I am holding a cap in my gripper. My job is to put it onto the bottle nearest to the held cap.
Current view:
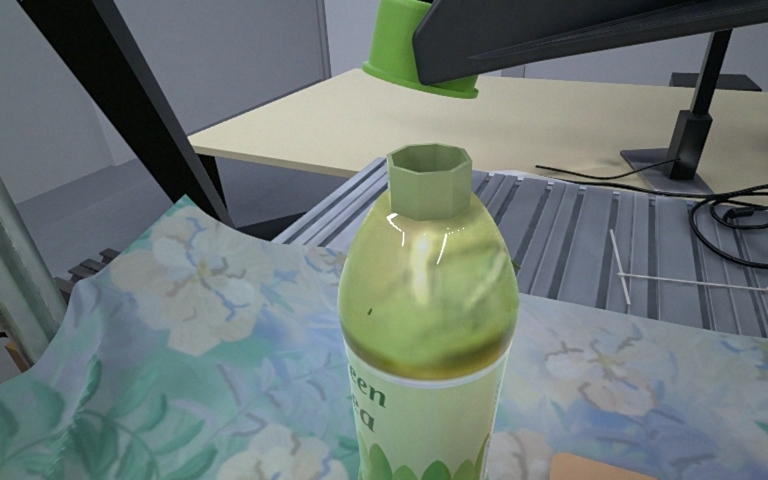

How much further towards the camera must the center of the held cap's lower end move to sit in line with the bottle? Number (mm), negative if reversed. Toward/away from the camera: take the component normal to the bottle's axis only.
-0.8
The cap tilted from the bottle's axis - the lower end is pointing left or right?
left
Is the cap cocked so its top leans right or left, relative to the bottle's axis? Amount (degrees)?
14° right
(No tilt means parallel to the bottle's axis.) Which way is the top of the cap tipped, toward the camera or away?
away
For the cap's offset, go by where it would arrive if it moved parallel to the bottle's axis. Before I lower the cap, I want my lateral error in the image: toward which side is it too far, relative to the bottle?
The left.
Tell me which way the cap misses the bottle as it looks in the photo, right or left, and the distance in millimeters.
Left, 2.6 millimeters
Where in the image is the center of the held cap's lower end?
x=419, y=82
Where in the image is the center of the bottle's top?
x=428, y=157
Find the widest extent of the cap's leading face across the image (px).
119
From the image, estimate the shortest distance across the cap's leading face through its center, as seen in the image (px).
16
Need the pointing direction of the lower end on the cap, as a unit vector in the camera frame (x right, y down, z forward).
[-0.21, 0.87, 0.44]
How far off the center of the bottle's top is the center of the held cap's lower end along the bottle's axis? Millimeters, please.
22.7 mm
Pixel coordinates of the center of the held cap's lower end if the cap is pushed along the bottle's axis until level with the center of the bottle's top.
x=419, y=158
